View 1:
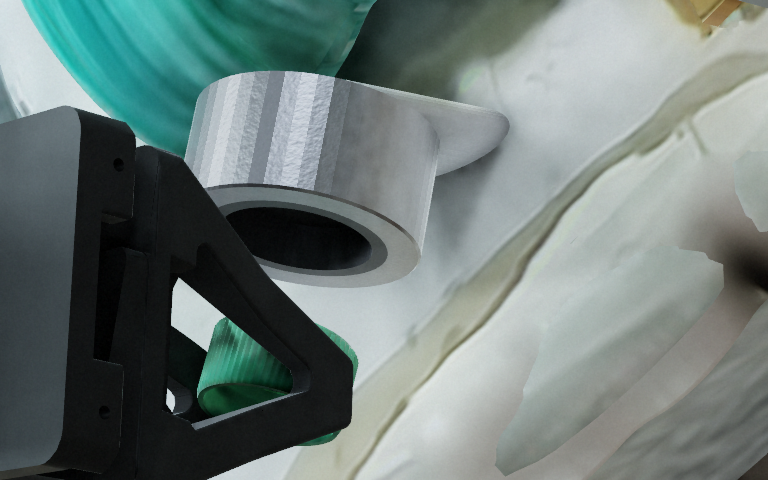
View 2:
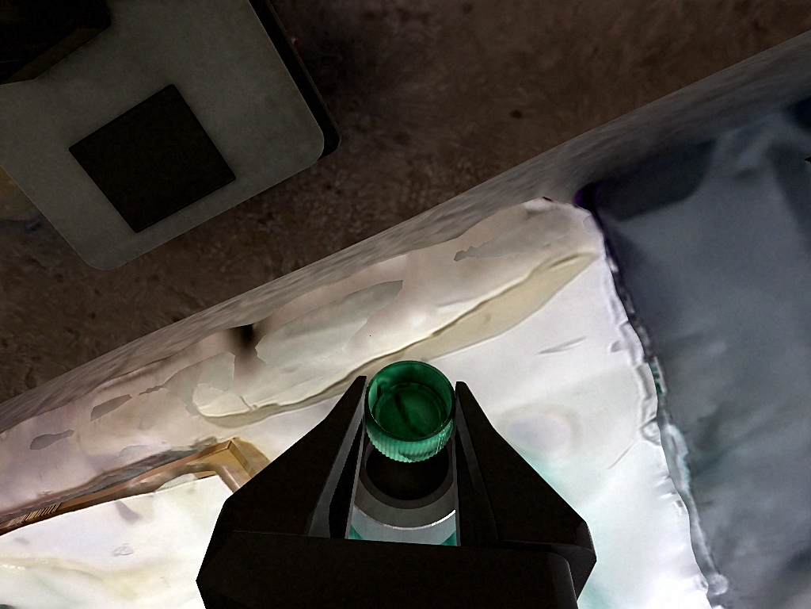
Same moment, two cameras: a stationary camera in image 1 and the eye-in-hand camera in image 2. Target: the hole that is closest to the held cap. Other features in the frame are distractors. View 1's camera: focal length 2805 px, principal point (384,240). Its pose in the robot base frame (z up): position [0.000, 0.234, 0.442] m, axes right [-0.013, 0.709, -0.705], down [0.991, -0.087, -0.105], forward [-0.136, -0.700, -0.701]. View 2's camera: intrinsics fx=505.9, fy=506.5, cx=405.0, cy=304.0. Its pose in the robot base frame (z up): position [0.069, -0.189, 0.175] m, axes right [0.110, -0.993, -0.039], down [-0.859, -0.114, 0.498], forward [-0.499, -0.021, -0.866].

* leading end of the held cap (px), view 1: (287,342)
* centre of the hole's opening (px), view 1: (296,239)
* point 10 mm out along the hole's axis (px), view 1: (288,282)
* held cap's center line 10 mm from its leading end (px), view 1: (276,385)
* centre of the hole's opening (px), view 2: (407,458)
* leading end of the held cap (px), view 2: (409,421)
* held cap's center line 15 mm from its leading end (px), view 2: (410,401)
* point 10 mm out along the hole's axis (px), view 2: (407,445)
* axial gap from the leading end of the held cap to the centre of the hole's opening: 23 mm
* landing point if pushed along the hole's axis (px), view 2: (407,451)
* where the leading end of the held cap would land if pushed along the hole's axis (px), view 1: (306,244)
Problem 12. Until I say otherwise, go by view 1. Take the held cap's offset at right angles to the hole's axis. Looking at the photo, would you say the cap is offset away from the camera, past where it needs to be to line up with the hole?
Yes
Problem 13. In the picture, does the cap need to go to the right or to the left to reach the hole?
It needs to go to the left.
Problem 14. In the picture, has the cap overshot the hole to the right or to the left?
It has overshot to the right.
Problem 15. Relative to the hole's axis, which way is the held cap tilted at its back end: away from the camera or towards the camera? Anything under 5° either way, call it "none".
none
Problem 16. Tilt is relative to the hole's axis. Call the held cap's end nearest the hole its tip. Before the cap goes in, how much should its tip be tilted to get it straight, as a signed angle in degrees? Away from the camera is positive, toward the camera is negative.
-3.4°
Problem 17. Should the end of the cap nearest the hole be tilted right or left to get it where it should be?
left
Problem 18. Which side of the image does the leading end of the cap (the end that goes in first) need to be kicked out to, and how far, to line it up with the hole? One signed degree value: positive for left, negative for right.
3.7°
